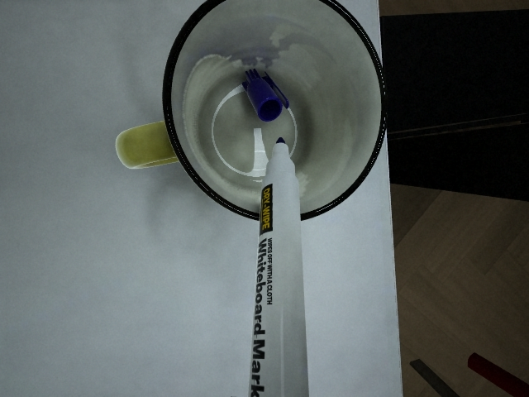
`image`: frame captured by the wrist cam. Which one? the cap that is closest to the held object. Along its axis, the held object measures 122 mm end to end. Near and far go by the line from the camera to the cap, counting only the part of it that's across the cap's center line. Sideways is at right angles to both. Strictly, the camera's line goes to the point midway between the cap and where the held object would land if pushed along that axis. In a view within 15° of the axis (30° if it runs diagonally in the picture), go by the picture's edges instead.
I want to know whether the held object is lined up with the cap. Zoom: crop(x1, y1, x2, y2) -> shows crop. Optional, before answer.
crop(210, 50, 350, 190)
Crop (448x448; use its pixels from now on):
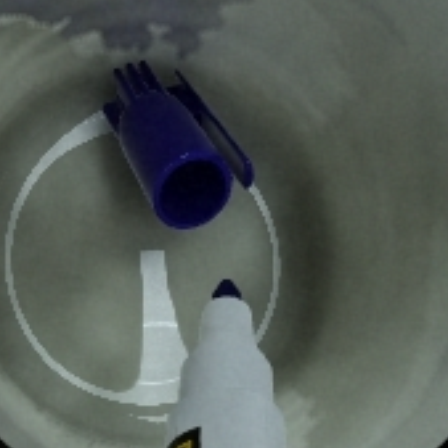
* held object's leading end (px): [226, 282]
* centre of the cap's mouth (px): [193, 192]
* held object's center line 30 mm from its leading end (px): [225, 436]
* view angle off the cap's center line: 38°
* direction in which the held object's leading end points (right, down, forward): [0.05, -0.81, 0.59]
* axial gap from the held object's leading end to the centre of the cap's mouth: 34.6 mm
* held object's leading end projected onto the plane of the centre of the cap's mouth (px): [156, 163]
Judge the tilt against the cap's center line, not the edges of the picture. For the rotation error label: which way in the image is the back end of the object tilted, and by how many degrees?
Left, 19°
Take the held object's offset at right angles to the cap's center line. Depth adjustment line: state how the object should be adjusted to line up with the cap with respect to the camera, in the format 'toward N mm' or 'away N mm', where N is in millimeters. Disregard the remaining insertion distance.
away 9.8 mm
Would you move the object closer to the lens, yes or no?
No
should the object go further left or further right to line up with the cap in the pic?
further right
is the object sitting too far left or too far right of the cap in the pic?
too far left
